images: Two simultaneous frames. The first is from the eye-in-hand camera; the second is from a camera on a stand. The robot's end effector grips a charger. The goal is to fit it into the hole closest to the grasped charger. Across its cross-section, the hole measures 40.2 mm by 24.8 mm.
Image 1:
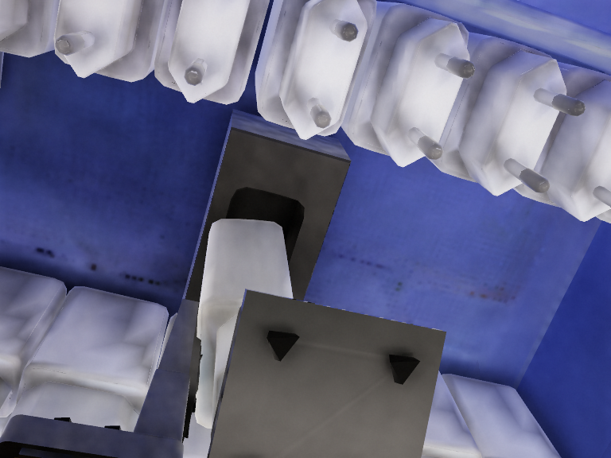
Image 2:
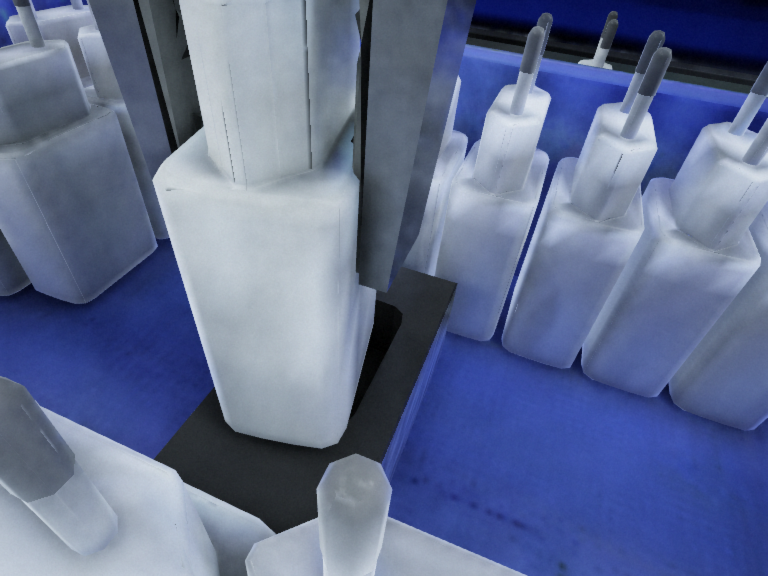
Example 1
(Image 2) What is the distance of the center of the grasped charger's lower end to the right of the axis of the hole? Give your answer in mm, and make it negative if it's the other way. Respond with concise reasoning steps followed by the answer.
Leading end at (307, 363), hole at (332, 347)
Gap along the axis ≈ 2.8 mm
Pushed straight in, it lands at (308, 371)
Its miss has a component of 24.6 px left
Scale that way ≈ 4.34 px/mm
Offset = 24.6 / 4.34 = 5.7 mm
So: -5.7
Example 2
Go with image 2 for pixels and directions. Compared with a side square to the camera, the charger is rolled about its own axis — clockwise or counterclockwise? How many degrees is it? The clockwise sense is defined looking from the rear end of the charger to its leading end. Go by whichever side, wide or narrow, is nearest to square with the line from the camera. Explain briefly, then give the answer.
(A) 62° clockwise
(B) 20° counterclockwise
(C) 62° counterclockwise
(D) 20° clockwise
Across its leading end, its midline runs from (255, 353) to (361, 373)
Square to the camera, that would run from (251, 368) to (361, 358)
So it's rolled about 20° clockwise
So: D
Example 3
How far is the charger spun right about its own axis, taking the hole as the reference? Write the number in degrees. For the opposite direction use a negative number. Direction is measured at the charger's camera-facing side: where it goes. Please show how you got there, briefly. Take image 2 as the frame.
Across its leading end, its midline runs from (255, 353) to (361, 373)
Matched to the hole, that would run from (260, 345) to (357, 382)
So it's rolled about 12° right
So: 12
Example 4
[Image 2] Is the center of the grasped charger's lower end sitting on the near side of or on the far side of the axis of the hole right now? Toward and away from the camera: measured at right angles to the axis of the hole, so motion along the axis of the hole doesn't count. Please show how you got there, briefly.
Image 2: leading end at (307, 363), hole at (332, 347)
Image 1: leading end at (244, 273), hole at (255, 247)
Let g be the gap along the axis, d the offset away from image 2's camera, and s the offset to the right in image 2
s ≈ -5.7 mm
In image 2 it looks -3.5 mm out along the axis: 0.66 g + 0.75 d + 0.03 s = -3.5
In image 1 it looks 8.2 mm out along the axis: 0.39 g - 0.9 d - 0.17 s = 8.2
Solving: g = 2.7 mm, d = -6.8 mm
So: Near side
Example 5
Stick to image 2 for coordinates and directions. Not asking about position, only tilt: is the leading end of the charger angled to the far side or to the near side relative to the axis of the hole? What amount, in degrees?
1° to the far side
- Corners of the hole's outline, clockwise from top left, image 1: (235, 183), (308, 202), (274, 307), (205, 291)
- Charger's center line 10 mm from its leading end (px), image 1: (244, 287)
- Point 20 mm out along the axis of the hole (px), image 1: (256, 273)
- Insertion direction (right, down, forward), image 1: [-0.09, -0.37, 0.93]
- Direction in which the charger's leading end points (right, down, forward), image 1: [-0.09, -0.38, 0.92]
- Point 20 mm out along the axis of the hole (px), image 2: (332, 284)
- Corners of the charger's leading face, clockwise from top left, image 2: (284, 294), (377, 310), (339, 456), (217, 432)
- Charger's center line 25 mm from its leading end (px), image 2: (302, 279)
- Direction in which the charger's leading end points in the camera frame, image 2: [-0.07, 0.73, 0.68]
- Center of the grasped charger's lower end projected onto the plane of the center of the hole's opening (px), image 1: (244, 269)
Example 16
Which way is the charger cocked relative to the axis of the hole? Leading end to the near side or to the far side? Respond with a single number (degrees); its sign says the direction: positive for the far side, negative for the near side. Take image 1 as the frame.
-1
